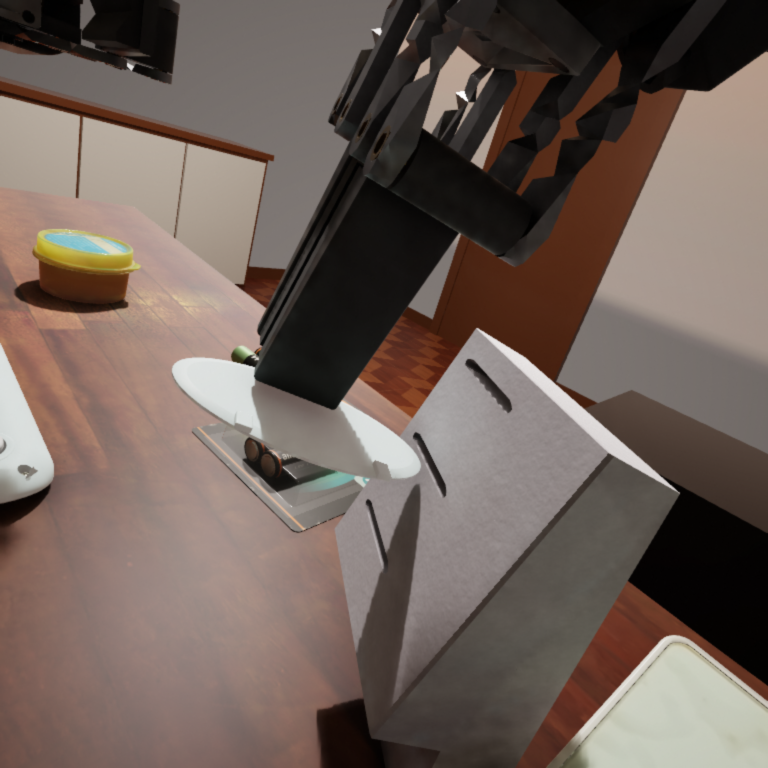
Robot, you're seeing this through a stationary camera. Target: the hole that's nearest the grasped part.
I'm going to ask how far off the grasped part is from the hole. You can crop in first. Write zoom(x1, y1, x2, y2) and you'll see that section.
zoom(40, 160, 510, 630)
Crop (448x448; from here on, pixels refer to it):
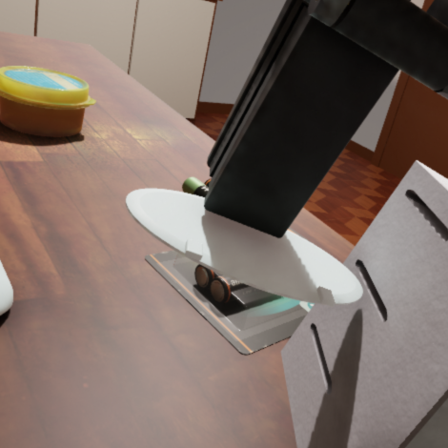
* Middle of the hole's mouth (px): (370, 287)
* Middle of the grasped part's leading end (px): (360, 286)
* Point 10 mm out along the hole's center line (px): (342, 274)
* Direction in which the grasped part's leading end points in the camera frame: [0.85, 0.37, 0.38]
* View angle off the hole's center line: 59°
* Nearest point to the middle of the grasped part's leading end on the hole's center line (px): (365, 284)
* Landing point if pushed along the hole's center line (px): (365, 288)
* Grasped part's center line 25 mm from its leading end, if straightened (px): (288, 253)
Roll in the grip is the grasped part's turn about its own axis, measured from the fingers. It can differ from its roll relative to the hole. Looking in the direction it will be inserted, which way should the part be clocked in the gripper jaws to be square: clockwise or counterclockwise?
Clockwise
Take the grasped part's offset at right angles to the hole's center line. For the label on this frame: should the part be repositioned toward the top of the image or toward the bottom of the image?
Top
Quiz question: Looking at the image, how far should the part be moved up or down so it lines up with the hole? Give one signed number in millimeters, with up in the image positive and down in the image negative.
+0.9 mm
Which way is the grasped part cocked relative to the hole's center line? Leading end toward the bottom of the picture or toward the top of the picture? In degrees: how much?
Up, 3°
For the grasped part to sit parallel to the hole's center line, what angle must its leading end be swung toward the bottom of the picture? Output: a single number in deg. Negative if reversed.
3
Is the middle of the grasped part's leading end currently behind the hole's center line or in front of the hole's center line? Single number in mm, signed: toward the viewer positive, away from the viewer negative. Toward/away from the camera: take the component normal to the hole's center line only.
-2.2
